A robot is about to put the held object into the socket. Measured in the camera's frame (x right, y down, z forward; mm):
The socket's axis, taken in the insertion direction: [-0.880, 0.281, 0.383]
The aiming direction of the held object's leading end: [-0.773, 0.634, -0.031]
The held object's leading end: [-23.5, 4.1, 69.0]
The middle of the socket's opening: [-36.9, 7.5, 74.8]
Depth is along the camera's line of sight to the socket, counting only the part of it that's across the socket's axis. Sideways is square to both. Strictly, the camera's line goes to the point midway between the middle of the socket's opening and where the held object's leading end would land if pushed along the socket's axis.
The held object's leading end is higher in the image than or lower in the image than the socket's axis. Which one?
Lower

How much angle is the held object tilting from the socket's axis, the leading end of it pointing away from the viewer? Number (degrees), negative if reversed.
-26

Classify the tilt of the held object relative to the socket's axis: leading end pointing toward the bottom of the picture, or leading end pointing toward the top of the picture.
Down
